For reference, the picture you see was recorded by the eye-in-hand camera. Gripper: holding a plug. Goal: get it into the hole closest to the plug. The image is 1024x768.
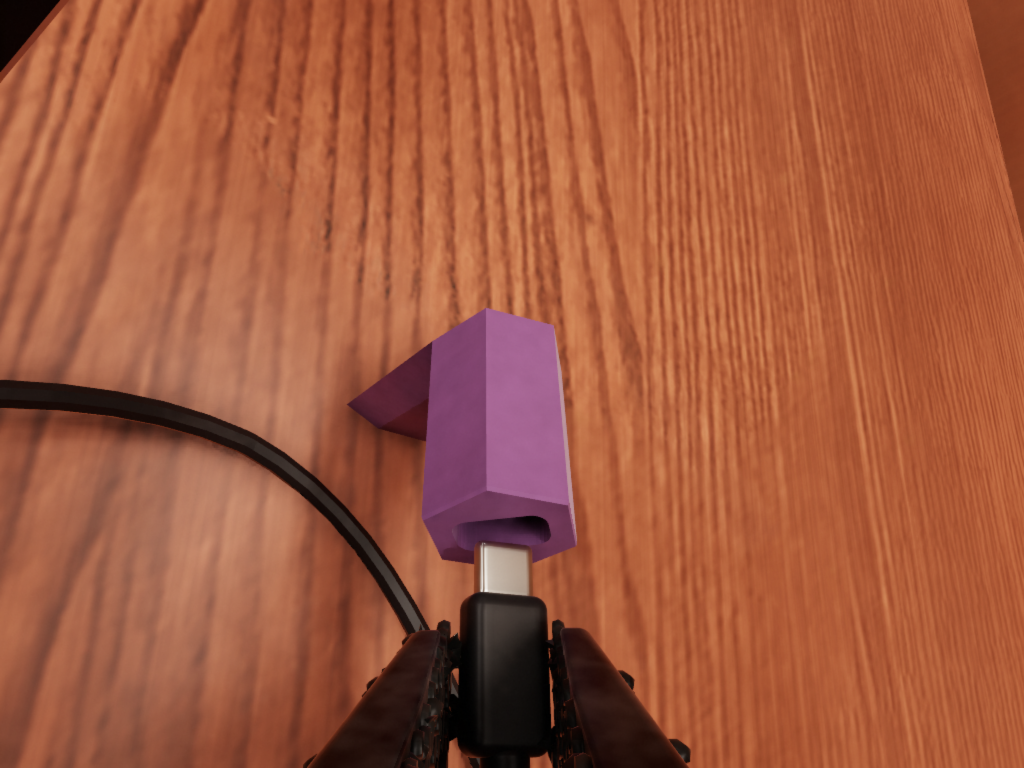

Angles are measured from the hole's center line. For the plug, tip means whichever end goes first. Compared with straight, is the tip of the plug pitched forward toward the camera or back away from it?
The tip is pitched forward toward the camera.
